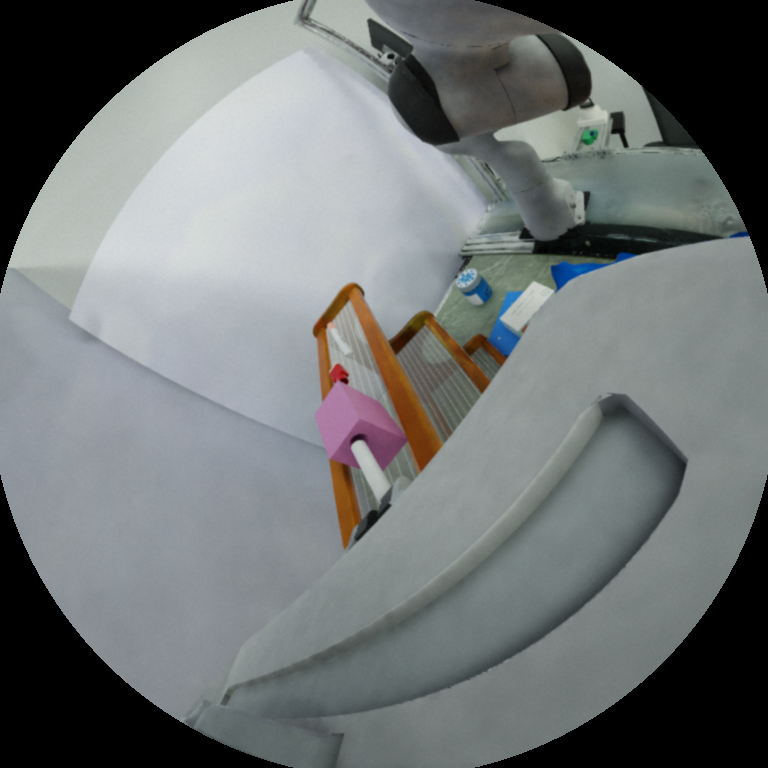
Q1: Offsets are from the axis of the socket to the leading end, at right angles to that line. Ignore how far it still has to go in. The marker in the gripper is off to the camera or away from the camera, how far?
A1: To the camera, 3 mm.
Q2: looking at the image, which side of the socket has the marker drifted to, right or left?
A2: left
